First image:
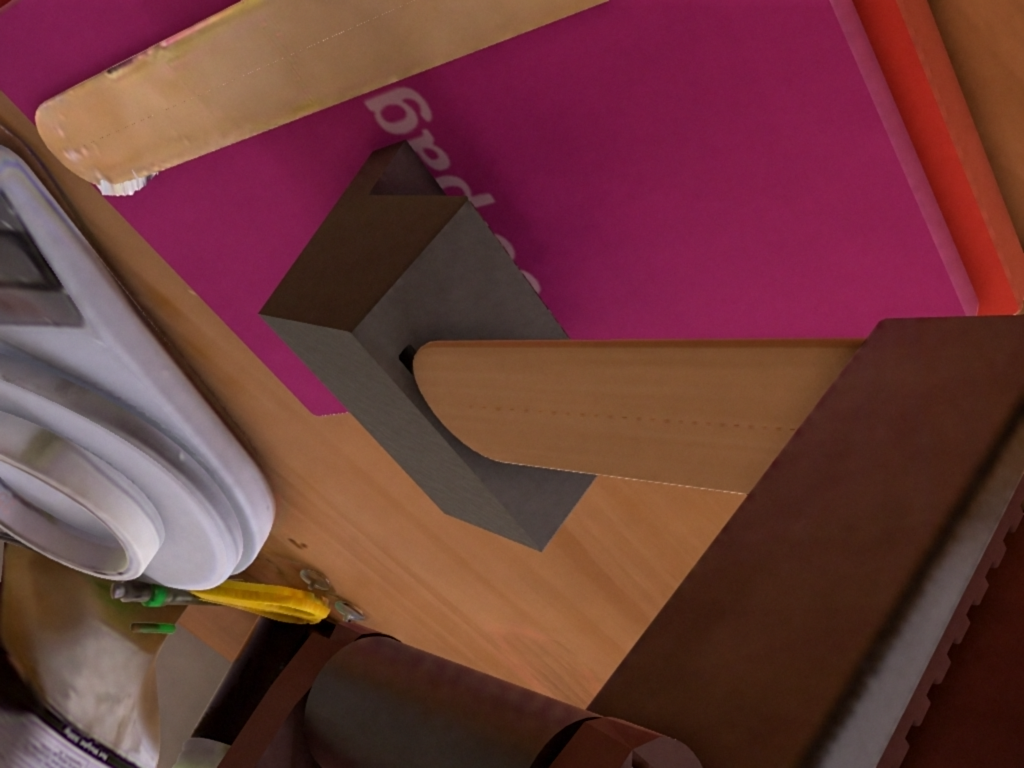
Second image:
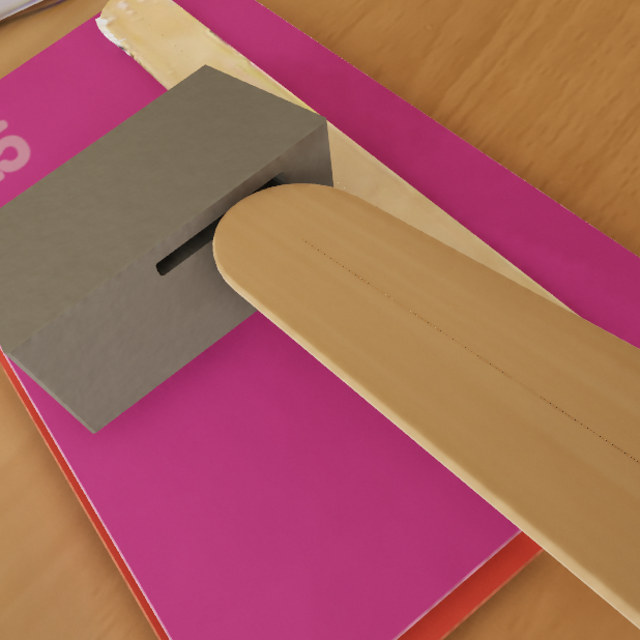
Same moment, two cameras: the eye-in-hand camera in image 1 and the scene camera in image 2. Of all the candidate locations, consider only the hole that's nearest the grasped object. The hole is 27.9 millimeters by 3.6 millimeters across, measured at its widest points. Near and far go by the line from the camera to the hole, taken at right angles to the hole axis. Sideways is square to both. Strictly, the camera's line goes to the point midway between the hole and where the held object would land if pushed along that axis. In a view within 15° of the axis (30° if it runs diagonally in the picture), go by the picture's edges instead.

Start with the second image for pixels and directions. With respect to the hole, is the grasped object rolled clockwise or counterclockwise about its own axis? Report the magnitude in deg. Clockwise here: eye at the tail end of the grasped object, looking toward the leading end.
10° clockwise

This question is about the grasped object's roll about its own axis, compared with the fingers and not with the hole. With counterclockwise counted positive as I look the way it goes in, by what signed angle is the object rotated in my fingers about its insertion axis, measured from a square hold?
-5°

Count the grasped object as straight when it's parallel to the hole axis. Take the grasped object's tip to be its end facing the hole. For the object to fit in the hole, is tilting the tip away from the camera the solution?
Yes

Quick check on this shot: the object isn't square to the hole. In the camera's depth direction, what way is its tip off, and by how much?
Toward the camera, 6°
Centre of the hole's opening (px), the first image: (446, 400)
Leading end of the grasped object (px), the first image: (429, 399)
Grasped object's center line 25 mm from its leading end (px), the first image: (516, 406)
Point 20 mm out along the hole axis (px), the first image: (512, 417)
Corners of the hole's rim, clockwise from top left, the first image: (409, 342), (491, 440), (480, 454), (396, 357)
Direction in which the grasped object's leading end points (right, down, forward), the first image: [-0.63, -0.03, 0.77]
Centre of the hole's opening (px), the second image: (222, 223)
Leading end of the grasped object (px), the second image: (241, 202)
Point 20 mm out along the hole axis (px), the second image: (306, 290)
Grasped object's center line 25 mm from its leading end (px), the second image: (370, 289)
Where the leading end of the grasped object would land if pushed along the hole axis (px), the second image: (236, 199)
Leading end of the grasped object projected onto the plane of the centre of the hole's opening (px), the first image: (424, 398)

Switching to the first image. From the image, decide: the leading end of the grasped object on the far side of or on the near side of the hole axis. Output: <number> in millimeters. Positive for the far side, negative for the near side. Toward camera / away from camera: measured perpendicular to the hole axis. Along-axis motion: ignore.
-4.8

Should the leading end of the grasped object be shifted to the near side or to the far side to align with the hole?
Far side
